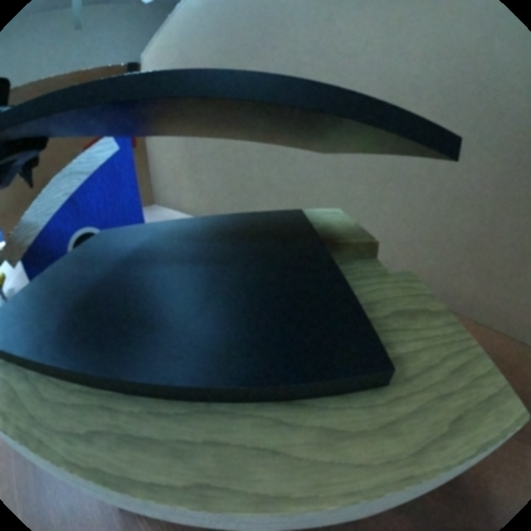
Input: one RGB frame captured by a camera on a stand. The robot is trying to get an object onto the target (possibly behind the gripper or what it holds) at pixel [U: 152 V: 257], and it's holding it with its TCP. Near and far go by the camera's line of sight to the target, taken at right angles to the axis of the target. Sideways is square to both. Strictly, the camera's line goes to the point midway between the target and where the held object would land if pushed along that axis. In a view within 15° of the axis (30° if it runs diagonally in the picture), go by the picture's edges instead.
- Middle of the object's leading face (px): [188, 128]
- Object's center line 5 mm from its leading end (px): [189, 116]
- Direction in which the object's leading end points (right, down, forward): [-0.14, 0.89, 0.42]
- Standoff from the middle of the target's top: 46 mm
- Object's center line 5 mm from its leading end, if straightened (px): [187, 116]
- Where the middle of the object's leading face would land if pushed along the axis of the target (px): [202, 240]
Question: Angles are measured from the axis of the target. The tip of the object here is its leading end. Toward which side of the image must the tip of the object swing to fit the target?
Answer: Right
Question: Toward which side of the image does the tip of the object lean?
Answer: Left
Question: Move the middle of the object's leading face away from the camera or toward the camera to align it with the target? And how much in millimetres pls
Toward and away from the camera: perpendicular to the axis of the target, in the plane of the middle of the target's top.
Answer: Toward, 7 mm
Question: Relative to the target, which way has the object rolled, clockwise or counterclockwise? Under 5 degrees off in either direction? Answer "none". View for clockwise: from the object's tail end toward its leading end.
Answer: none
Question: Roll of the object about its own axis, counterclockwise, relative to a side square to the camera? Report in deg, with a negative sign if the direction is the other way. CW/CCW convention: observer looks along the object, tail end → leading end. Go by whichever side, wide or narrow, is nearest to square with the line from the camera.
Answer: -18
